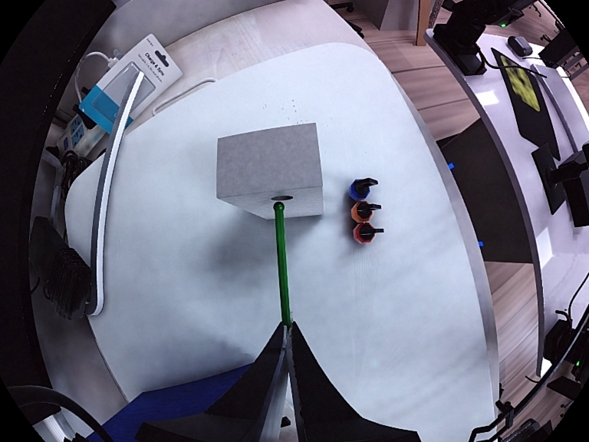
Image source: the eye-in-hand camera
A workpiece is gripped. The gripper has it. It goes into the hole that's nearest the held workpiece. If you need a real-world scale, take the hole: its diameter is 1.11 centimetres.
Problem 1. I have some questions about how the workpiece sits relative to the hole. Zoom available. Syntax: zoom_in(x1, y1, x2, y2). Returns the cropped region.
zoom_in(230, 180, 330, 280)
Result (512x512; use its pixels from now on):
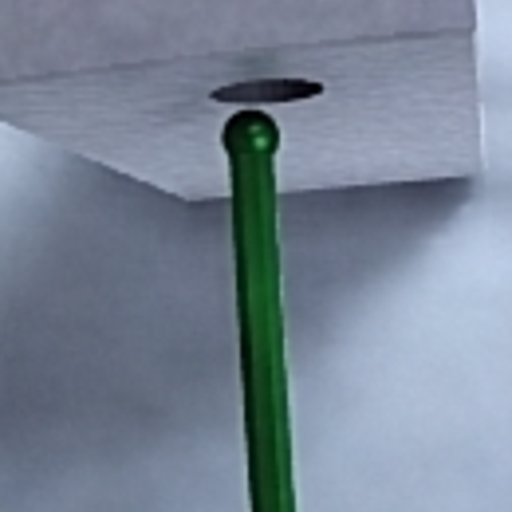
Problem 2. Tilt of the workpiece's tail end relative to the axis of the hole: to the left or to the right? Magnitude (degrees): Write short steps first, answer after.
Leading end at (249, 109)
30 mm back along its center line: (268, 434)
If it were straight, that would be at (271, 434)
The difference has a component of 2.4 px to the left
At about 11.0 px/mm, that's 2.4 / 11.0 = 0.2 mm
Its tail end leans asin(0.2 / 30) = 0° that way
Final answer: 0 degrees
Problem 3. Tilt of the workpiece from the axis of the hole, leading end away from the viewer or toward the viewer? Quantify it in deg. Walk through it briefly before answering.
If it were straight, the workpiece would be seen about 79° from end-on
It's seen about 78° from end-on
Its tail end leans 79 - 78 = 1° toward the viewer, so its leading end points away from the viewer
Final answer: 1 degree away
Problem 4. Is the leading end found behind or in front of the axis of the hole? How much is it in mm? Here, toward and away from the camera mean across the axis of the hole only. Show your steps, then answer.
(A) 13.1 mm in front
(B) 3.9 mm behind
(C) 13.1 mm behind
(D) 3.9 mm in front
Leading end at (249, 109), hole at (267, 92)
Gap along the axis ≈ 2.3 mm
Pushed straight in, it lands at (247, 84)
Its miss has a component of 8.7 px toward the viewer
Scale that way ≈ 2.25 px/mm
Offset = 8.7 / 2.25 = 3.9 mm
Final answer: D
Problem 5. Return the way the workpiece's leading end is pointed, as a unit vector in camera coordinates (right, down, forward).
[-0.06, -0.99, 0.12]
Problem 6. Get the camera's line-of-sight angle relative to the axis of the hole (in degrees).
78
